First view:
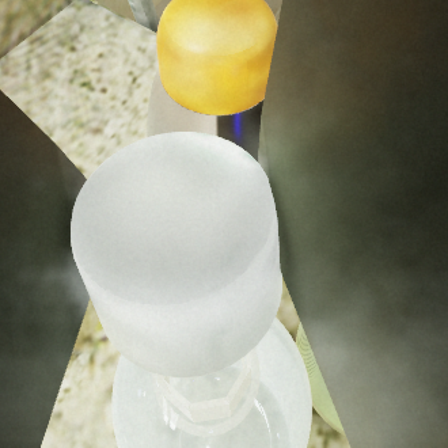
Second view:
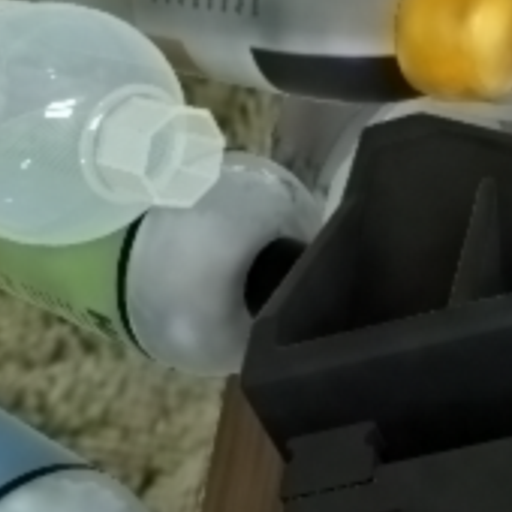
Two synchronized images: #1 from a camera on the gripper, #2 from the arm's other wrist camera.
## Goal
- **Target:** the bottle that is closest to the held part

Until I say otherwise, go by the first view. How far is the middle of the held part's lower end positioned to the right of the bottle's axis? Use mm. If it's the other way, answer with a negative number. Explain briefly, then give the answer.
Leading end at (188, 278), bottle at (202, 353)
Gap along the axis ≈ 56.8 mm
Pushed straight on, it lands at (206, 366)
Its miss has a component of 4.7 px right
Scale that way ≈ 4.25 px/mm
Offset = 4.7 / 4.25 = 1.1 mm
Answer: +1.1
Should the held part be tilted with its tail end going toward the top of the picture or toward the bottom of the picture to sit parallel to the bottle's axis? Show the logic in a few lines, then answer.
Leading end at (188, 278)
10 mm back along its center line: (180, 241)
If it were straight, that would be at (183, 253)
The difference has a component of 12.1 px toward the top of the picture
At about 6.83 px/mm, that's 12.1 / 6.83 = 1.8 mm
Its tail end leans asin(1.8 / 10) = 10° that way, so its leading end points toward the bottom of the picture
Answer: down
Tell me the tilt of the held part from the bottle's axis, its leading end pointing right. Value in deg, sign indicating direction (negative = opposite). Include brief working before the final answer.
Leading end at (188, 278)
10 mm back along its center line: (180, 241)
If it were straight, that would be at (183, 253)
The difference has a component of 3.8 px left
At about 6.96 px/mm, that's 3.8 / 6.96 = 0.5 mm
Its tail end leans asin(0.5 / 10) = 3° that way, so its leading end points right
Answer: +3
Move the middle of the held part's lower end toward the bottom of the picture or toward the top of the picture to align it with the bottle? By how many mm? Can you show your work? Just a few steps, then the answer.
Leading end at (188, 278), bottle at (202, 353)
Gap along the axis ≈ 56.8 mm
Pushed straight on, it lands at (206, 366)
Its miss has a component of 12.6 px toward the bottom of the picture
Scale that way ≈ 4.75 px/mm
Offset = 12.6 / 4.75 = 2.7 mm
Answer: 2.7 mm up
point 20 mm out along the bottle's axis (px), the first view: (196, 329)
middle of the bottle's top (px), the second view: (183, 157)
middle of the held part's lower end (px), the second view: (369, 221)
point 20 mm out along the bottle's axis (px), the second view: (244, 173)
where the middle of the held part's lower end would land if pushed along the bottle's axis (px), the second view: (176, 167)
